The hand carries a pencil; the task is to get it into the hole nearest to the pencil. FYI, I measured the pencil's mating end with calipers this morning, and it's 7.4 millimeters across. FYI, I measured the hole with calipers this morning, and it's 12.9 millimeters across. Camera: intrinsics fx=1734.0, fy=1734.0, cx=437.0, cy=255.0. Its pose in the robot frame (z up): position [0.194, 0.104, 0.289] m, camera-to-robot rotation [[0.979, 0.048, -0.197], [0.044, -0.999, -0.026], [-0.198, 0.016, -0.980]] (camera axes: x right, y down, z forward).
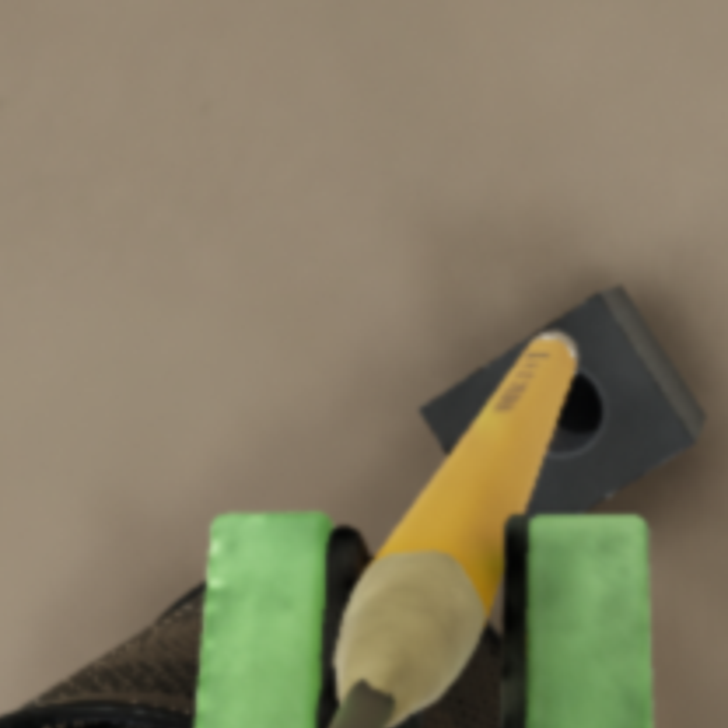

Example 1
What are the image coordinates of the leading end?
(553, 354)

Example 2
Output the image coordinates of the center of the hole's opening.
(559, 410)

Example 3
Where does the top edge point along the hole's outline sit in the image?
(559, 366)

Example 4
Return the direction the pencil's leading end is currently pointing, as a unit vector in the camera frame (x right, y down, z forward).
[0.11, -0.03, 0.99]

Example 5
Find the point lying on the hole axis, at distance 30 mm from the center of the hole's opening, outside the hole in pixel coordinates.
(529, 434)

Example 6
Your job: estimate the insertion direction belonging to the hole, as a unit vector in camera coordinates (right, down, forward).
[0.20, -0.02, 0.98]

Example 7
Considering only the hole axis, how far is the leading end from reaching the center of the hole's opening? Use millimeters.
Hard to tell from nearly end-on: probably 0 to 9 mm. A look from the side would help.

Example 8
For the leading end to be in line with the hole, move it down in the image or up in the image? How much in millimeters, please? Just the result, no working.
8.7 mm down

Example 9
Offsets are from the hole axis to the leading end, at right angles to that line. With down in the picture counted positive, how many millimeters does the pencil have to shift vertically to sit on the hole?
8.7 mm

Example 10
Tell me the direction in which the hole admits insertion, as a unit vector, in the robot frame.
[0.00, 0.00, -1.00]

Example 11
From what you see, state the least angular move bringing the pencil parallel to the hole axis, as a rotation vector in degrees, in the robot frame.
[-1, -5, 0]

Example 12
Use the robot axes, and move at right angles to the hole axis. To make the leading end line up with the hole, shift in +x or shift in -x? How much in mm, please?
0.4 mm +x

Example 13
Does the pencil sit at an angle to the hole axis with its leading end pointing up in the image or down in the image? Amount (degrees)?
1° up

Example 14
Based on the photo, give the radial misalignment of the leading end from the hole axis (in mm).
8.7
